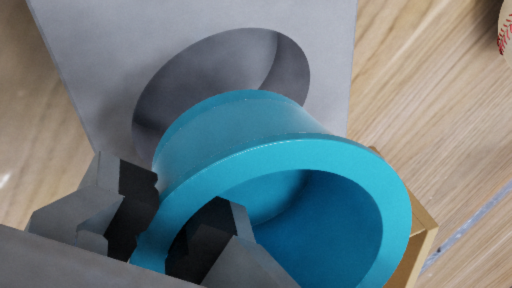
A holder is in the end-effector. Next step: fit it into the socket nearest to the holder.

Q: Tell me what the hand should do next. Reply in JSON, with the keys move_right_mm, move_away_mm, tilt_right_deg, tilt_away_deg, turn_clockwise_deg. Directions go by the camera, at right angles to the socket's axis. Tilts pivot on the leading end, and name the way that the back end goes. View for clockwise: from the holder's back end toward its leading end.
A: {"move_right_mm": 5.7, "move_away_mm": -0.9, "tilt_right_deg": 5, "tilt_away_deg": 15, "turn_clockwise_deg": 0}
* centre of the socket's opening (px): (225, 109)
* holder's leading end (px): (238, 165)
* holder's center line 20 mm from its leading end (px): (254, 205)
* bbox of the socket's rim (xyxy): [131, 27, 310, 177]
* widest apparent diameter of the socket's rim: 194 px
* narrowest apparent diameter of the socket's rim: 129 px
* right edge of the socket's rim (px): (307, 60)
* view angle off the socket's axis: 49°
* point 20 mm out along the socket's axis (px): (250, 150)
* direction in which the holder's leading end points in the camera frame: [-0.26, -0.55, 0.79]
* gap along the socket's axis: 21.8 mm
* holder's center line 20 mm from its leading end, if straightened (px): (266, 212)
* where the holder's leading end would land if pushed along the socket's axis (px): (212, 120)
